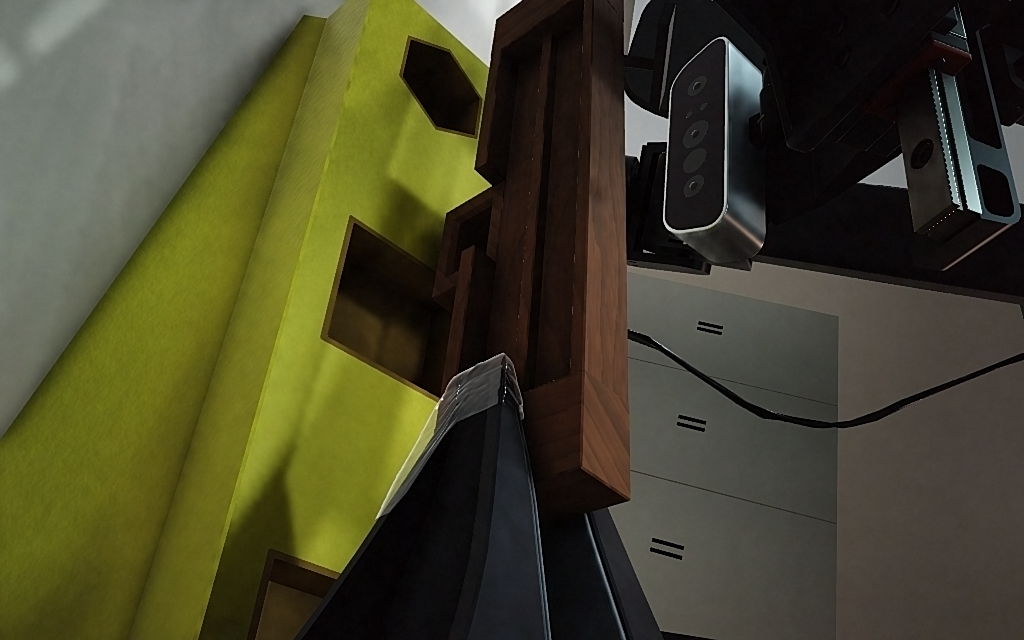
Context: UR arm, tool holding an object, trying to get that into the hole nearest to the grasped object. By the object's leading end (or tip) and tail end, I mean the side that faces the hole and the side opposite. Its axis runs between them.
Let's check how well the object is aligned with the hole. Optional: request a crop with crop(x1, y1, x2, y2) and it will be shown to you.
crop(200, 30, 800, 630)
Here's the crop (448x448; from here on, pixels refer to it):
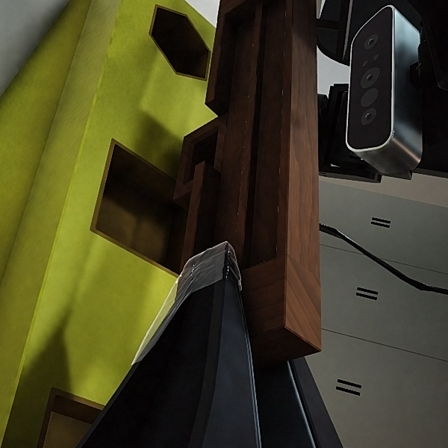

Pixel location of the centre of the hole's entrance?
(151, 211)

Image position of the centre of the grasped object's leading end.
(211, 193)

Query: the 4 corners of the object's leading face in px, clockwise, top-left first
(183, 136), (244, 187), (239, 250), (172, 200)

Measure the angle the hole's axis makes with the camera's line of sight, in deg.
47

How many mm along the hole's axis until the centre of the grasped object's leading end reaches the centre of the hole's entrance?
3.4 mm

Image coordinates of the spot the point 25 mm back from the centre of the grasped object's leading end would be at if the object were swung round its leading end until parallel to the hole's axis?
(267, 164)

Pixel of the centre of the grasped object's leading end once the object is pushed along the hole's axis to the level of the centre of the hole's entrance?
(204, 197)

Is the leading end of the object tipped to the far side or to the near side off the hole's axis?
near side

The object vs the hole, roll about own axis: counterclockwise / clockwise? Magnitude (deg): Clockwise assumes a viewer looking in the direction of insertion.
3° clockwise

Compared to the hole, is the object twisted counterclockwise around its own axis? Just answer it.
no

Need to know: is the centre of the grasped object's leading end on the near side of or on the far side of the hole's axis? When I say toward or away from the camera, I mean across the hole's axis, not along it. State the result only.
far side

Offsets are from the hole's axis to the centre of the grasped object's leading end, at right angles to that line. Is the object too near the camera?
No

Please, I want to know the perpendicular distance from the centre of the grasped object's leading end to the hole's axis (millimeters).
26.7
